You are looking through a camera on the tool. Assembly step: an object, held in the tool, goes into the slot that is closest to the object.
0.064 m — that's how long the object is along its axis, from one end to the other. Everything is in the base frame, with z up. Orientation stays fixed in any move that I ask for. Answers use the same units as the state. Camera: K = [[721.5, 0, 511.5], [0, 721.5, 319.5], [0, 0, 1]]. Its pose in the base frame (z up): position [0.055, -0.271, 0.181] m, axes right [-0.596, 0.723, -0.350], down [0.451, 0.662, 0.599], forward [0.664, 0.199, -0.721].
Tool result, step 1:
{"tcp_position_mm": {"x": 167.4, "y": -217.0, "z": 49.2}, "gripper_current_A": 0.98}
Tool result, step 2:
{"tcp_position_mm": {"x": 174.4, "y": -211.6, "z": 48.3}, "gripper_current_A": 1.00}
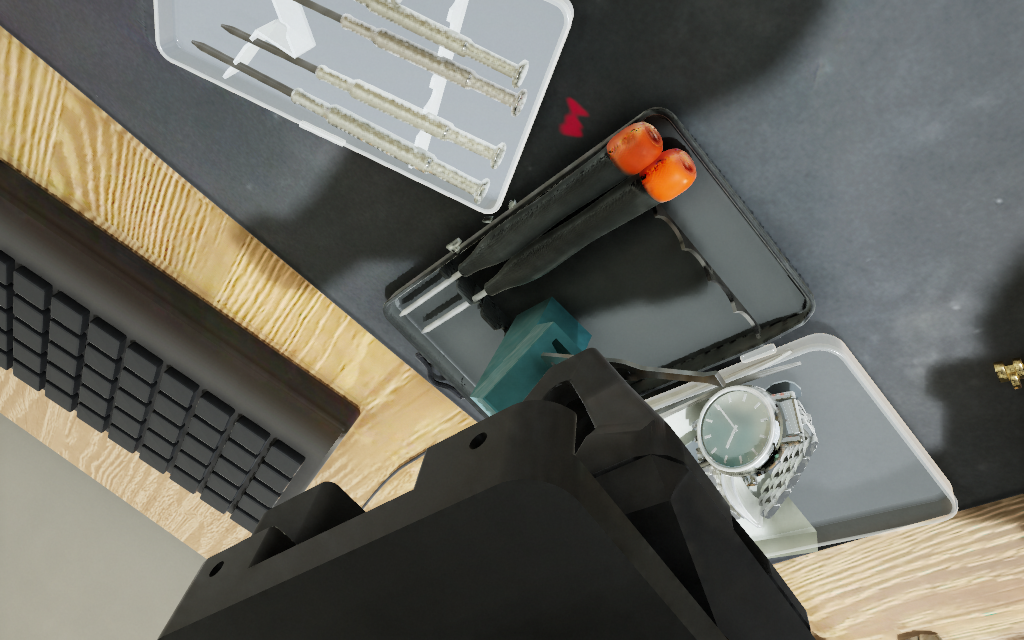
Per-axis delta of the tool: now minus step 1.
{"x": 7.0, "y": 5.4, "z": -0.9}
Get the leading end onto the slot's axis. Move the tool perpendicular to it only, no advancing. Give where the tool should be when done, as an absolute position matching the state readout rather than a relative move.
{"x": 171.3, "y": -209.5, "z": 43.5}
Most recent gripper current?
1.00 A
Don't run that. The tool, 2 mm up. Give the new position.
{"x": 174.4, "y": -211.6, "z": 50.3}
